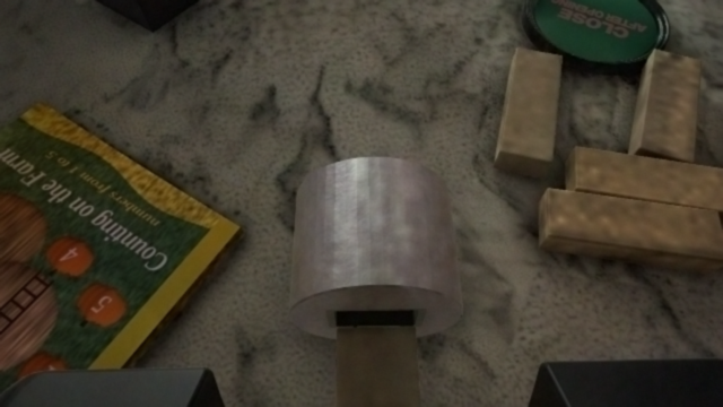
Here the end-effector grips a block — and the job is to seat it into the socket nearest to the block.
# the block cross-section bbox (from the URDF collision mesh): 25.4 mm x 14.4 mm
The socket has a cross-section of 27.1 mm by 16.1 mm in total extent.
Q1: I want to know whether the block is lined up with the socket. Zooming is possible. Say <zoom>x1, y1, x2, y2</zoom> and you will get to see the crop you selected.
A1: <zoom>300, 227, 480, 407</zoom>
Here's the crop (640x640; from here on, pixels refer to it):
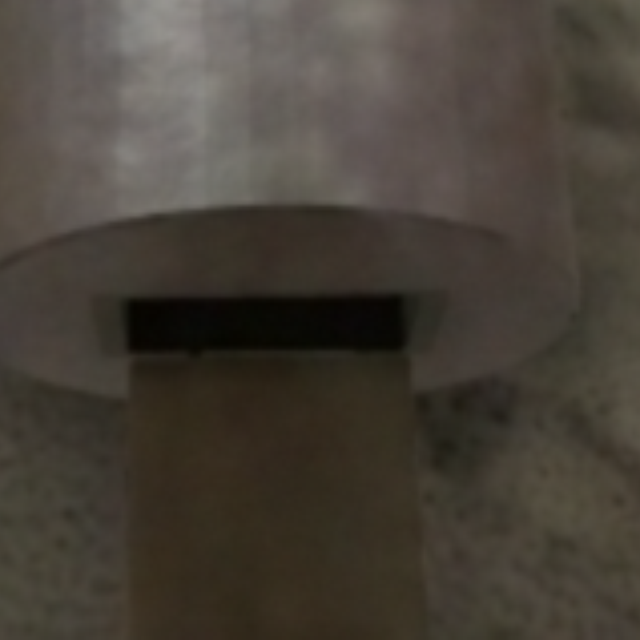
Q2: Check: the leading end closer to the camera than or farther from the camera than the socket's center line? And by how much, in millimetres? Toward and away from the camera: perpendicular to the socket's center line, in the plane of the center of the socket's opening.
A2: Farther, 2.7 mm
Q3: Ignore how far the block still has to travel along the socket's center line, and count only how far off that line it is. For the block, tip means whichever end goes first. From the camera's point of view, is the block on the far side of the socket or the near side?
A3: The far side
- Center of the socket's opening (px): (268, 325)
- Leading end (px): (270, 375)
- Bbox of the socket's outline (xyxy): [118, 294, 422, 353]
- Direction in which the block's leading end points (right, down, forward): [-0.01, -0.85, 0.52]
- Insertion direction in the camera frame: [-0.01, -0.86, 0.51]
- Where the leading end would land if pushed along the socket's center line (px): (269, 334)
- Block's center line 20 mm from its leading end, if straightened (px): (276, 603)
